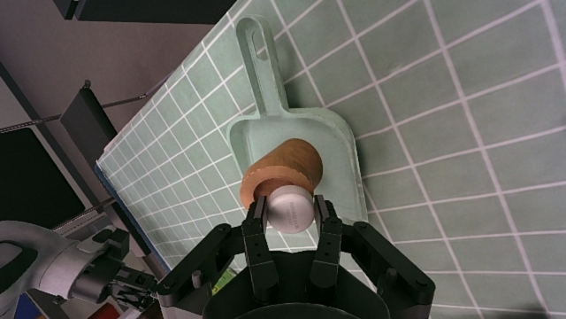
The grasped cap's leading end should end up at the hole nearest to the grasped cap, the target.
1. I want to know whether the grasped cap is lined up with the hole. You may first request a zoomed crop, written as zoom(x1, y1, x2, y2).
zoom(250, 140, 370, 260)
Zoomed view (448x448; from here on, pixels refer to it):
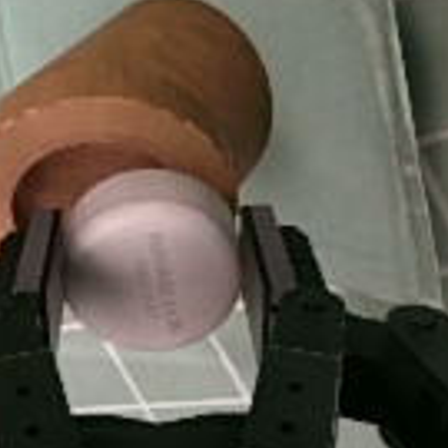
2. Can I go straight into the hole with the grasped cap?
No. Swing the grasped cap's rear end 8° further from the camera, pivoting on its leading end. Move the grasped cap 12 mm to the left and 4 mm nearer to the camera. Then slide it straight in.
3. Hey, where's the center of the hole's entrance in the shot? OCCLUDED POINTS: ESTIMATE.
[99, 212]
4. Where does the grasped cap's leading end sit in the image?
[150, 242]
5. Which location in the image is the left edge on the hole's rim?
[10, 212]
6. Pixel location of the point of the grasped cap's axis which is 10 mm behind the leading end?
[151, 268]
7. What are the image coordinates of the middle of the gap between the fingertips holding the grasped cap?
[152, 253]
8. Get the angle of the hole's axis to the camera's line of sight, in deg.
42
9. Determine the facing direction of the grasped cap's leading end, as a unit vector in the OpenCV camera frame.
[0.00, -0.42, 0.91]
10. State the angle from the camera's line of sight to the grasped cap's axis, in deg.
36
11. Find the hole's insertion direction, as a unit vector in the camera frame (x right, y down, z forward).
[0.00, -0.55, 0.84]
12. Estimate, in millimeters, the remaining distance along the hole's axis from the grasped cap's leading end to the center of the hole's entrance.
6 mm
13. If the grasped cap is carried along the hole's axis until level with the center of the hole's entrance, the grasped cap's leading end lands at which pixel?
[149, 224]
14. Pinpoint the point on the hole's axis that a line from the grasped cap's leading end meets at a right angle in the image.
[98, 230]
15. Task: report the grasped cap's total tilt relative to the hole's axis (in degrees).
8
